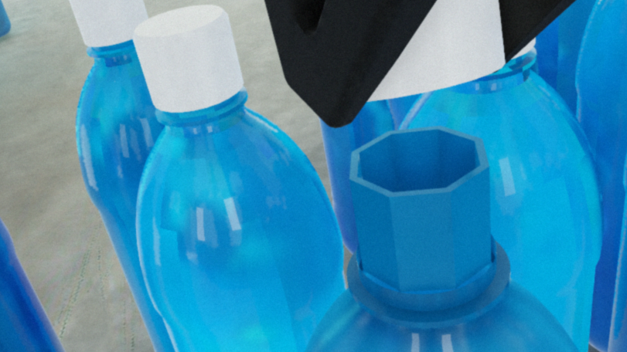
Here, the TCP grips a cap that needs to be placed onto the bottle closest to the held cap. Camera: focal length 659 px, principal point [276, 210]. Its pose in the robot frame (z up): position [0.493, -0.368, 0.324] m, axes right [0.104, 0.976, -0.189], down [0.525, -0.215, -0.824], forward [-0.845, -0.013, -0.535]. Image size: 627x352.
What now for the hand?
Swing the cap's rear end 4° right and 15° towards the camera, pivoting on its leading end. Then guide it straight on.
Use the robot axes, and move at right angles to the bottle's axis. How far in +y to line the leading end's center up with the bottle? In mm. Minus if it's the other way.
0.4
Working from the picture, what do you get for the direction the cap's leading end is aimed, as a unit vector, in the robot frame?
[0.26, 0.00, -0.97]
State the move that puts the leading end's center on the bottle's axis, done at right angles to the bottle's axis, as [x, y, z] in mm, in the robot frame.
[0.0, 0.4, 0.0]
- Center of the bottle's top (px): [416, 158]
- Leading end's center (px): [407, 79]
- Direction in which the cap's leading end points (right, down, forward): [0.21, 0.93, 0.30]
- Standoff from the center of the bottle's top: 15.3 mm
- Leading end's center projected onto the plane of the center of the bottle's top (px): [414, 159]
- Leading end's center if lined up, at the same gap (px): [409, 79]
